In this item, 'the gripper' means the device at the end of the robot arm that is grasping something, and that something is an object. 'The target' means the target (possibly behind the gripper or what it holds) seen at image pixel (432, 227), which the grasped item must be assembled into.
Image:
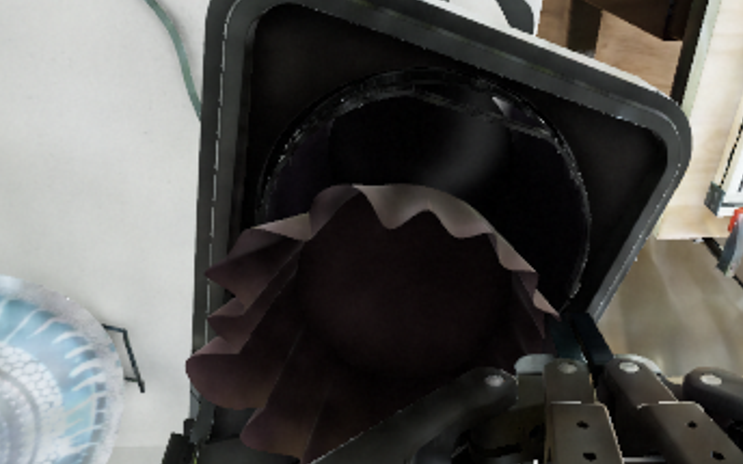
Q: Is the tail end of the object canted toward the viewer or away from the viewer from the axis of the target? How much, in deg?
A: toward, 13°
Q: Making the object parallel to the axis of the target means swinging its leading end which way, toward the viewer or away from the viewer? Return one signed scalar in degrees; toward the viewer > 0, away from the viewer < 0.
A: 13
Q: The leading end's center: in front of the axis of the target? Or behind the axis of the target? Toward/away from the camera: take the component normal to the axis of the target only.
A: behind
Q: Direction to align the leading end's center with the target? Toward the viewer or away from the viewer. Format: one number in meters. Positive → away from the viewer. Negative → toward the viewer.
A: -0.0170
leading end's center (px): (407, 289)
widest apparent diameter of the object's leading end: 216 px
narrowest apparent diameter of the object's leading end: 194 px
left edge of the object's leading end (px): (296, 292)
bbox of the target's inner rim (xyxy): [271, 68, 578, 338]
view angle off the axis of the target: 30°
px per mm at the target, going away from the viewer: 1.9
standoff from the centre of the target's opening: 0.0232 m
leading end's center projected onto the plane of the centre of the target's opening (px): (406, 259)
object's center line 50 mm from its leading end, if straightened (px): (407, 374)
